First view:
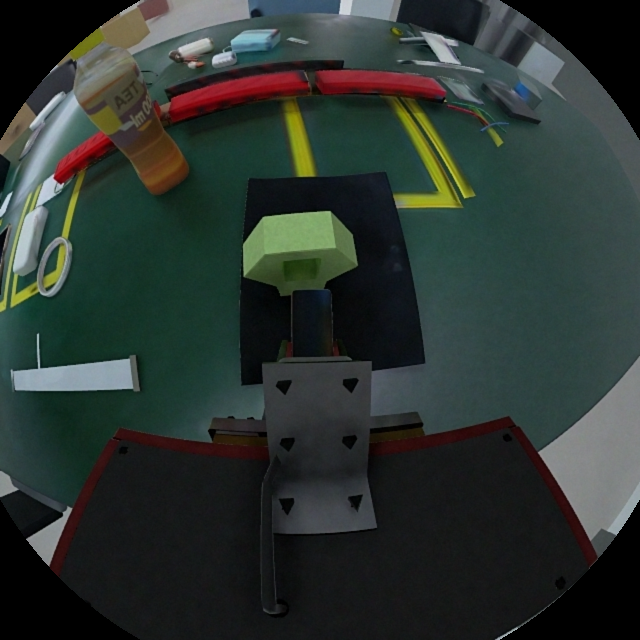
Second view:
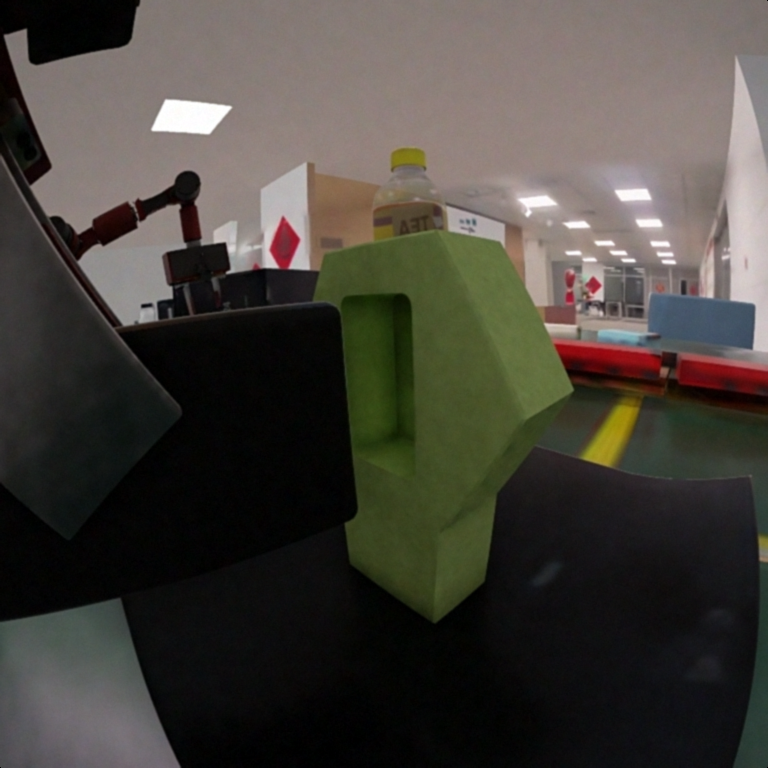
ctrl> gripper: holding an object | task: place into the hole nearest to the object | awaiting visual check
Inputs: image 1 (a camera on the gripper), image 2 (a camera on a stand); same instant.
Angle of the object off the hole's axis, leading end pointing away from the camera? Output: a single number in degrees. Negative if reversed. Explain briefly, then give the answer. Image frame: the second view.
Leading end at x=324, y=407
30 mm back along its center line: x=178, y=441
If it were straight, that would be at x=180, y=445
The difference has a component of 1.8 px away from the camera
At about 0.69 px/mm, that's 1.8 / 0.69 = 2.6 mm
Its rear end leans asin(2.6 / 30) = 5° that way, so its leading end points towards the camera
Final answer: -5
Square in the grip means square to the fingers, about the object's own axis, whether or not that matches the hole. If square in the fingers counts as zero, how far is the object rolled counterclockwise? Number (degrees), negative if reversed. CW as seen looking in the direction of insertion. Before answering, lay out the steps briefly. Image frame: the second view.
Across its leading end, its midline runs from x=315, y=304 to x=335, y=496
Square in the fingers, that would run from x=315, y=304 to x=335, y=496
So it's rolled about 0°
Final answer: 0
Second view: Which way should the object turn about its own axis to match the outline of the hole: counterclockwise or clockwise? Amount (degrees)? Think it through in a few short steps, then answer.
Across its leading end, its midline runs from x=315, y=304 to x=335, y=496
Matched to the hole, that would run from x=316, y=304 to x=334, y=495
So it's rolled about 1° counterclockwise
Final answer: Clockwise, 1°
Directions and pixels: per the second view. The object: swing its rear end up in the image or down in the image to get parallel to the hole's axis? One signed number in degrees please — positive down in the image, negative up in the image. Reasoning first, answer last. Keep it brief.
Leading end at x=324, y=407
30 mm back along its center line: x=178, y=441
If it were straight, that would be at x=180, y=445
The difference has a component of 3.7 px up in the image
At about 5.8 px/mm, that's 3.7 / 5.8 = 0.6 mm
Its rear end leans asin(0.6 / 30) = 1° that way, so its leading end points down in the image
Final answer: 1
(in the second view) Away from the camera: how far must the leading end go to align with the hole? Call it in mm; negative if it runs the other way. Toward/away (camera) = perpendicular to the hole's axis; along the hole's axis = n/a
4.6
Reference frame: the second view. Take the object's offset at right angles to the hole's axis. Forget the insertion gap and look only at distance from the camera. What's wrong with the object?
Too close to the camera.
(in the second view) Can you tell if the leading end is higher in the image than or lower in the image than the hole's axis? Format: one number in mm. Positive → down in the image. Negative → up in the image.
1.8
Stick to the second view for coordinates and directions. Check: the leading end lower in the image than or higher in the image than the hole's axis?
Lower
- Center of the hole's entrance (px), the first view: x=301, y=271
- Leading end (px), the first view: x=310, y=296
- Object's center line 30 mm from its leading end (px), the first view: x=311, y=341
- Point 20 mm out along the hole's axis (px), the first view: x=303, y=299
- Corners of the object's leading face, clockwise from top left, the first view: x=291, y=288, x=331, y=288, x=326, y=301, x=295, y=302
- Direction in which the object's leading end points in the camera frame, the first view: [-0.02, -0.99, 0.12]
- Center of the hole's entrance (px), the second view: x=376, y=385
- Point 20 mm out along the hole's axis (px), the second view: x=304, y=403
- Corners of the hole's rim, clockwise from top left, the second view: x=340, y=296, x=410, y=292, x=415, y=483, x=350, y=453
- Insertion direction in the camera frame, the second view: [0.74, -0.19, 0.64]
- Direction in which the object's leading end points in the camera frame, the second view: [0.80, -0.18, 0.57]
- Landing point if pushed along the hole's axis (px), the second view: x=389, y=389
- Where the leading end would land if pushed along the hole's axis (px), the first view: x=308, y=270
